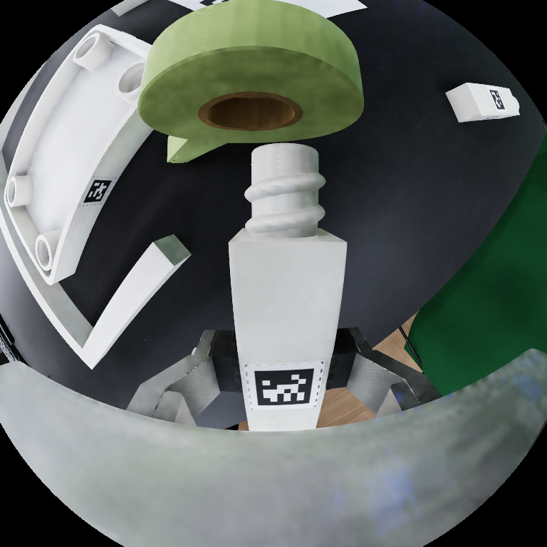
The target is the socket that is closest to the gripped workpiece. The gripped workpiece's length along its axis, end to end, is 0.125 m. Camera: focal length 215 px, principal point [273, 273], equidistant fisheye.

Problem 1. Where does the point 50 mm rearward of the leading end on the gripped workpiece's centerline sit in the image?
[283, 303]

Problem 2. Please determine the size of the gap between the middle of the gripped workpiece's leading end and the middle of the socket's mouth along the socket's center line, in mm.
14.4 mm

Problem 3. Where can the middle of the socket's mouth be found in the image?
[250, 115]

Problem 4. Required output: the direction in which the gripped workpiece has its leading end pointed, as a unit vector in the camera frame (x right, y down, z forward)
[0.00, -0.95, -0.32]

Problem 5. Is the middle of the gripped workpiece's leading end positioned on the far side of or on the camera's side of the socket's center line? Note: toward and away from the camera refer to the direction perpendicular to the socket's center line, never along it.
Camera's side

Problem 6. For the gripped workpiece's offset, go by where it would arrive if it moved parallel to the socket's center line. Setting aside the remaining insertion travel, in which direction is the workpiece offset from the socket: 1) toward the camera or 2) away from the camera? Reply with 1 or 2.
1

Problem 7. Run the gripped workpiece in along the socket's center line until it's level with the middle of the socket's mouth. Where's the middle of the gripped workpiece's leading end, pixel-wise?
[284, 109]

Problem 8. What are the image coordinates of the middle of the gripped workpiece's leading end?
[284, 150]

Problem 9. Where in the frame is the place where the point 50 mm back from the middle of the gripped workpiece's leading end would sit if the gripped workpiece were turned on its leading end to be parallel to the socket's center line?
[283, 303]

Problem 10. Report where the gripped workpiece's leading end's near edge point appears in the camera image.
[288, 141]
